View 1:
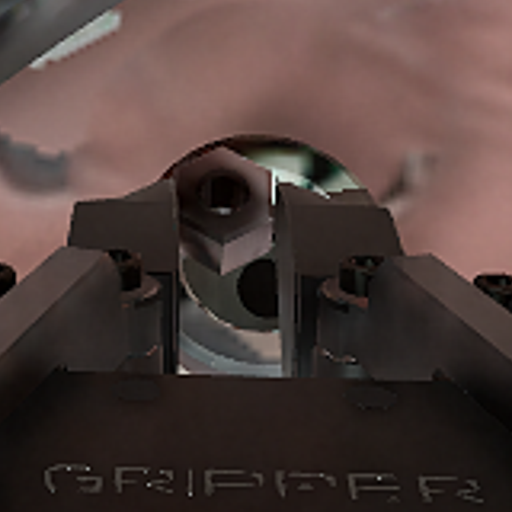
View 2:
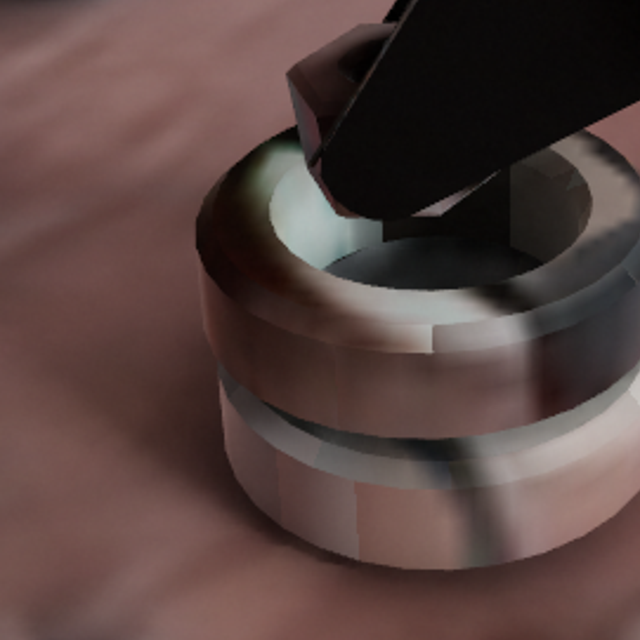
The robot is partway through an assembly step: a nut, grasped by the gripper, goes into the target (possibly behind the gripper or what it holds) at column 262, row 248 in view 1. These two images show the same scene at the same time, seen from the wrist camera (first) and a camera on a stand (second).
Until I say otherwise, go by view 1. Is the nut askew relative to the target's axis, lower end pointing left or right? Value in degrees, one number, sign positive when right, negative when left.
1
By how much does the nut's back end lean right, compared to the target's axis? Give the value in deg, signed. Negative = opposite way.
-1
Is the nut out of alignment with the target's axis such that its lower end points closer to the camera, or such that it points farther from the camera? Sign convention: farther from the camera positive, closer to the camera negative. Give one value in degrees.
-8
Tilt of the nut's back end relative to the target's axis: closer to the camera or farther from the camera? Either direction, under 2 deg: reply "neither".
farther
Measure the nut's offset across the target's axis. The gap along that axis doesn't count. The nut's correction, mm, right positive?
6.3 mm
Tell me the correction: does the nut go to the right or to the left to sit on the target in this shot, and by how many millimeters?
To the right, 6.3 millimeters
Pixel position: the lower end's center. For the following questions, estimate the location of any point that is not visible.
[220, 227]
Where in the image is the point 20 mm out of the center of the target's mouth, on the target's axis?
[270, 193]
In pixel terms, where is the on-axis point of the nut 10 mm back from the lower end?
[222, 191]
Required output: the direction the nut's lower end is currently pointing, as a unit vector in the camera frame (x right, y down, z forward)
[0.03, 0.63, 0.78]
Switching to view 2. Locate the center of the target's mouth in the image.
[432, 202]
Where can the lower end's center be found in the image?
[409, 174]
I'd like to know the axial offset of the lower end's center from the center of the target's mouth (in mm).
6.4 mm
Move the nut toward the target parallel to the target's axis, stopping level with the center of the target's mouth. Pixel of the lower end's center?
[411, 243]
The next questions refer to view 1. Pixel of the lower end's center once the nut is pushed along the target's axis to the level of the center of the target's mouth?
[219, 244]
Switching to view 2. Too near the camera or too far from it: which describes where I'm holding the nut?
Too near the camera.
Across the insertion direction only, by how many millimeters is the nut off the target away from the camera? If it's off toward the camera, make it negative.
-6.1 mm
